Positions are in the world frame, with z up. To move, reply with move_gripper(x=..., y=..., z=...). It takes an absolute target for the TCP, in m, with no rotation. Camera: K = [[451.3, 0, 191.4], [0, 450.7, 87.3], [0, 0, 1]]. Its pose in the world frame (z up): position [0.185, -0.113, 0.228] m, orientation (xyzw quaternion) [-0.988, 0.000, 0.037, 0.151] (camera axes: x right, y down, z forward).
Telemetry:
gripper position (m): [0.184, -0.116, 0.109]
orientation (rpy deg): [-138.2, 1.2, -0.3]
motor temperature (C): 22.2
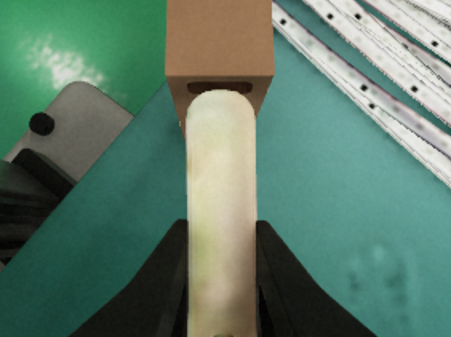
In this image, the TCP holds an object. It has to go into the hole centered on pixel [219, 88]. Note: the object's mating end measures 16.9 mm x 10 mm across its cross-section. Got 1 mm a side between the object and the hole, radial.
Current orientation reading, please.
[-138.2, 1.2, -0.3]
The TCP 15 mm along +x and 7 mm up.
move_gripper(x=0.199, y=-0.116, z=0.116)
